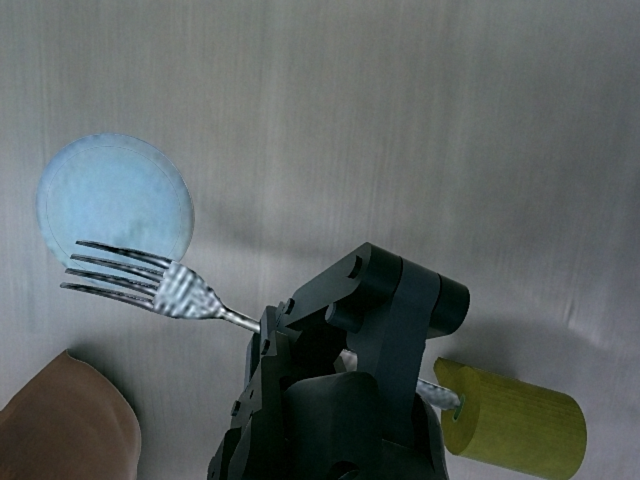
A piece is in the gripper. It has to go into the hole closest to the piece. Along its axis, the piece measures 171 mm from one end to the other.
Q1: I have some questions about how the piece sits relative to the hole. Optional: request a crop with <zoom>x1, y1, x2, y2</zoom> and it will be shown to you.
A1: <zoom>400, 360, 510, 470</zoom>
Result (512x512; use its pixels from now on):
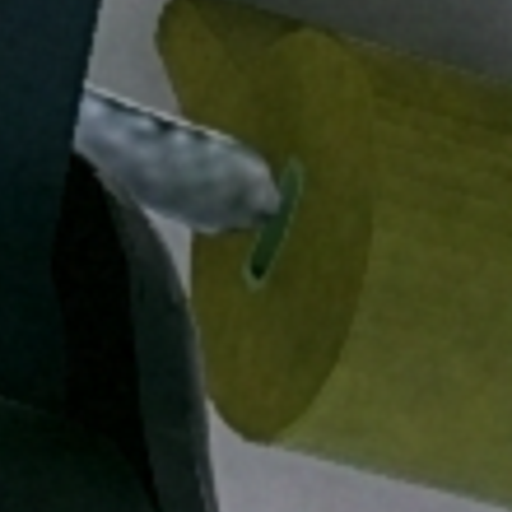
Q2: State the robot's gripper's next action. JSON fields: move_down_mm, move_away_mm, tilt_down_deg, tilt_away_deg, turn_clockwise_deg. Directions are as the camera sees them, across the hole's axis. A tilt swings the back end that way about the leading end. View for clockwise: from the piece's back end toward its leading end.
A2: {"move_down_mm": 1.6, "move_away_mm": 3.5, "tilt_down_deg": 5, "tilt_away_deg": 7, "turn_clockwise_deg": 0}
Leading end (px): (272, 208)
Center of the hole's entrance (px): (275, 227)
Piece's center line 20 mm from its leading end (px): (93, 138)
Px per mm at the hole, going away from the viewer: 4.6
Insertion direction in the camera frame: [0.95, 0.29, 0.08]
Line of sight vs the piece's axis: 57.8 degrees
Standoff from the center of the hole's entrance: 2.3 mm
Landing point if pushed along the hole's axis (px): (294, 215)
